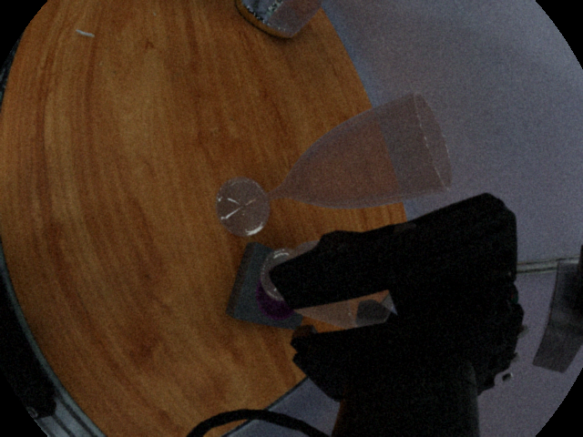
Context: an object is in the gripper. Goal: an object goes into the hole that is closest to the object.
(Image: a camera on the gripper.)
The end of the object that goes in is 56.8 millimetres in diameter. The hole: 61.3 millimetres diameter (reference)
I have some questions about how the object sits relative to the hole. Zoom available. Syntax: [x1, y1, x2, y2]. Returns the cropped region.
[160, 190, 330, 360]
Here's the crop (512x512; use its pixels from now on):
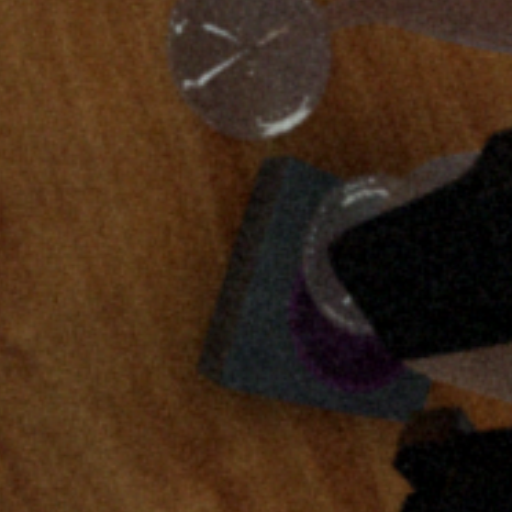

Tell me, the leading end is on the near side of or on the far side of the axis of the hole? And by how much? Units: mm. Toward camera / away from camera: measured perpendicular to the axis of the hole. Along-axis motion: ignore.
13.7 mm to the near side

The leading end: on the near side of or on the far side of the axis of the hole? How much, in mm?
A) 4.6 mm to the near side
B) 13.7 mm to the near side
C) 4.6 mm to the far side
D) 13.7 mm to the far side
B

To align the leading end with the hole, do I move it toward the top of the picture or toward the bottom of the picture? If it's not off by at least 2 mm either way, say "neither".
Down

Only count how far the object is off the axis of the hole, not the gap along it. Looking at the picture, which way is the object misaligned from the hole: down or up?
Up
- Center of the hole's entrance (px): (367,307)
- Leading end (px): (371,254)
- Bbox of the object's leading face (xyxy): [300, 174, 433, 332]
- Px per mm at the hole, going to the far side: 2.1
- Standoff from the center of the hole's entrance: 15.1 mm
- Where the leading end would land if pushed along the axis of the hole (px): (347,251)
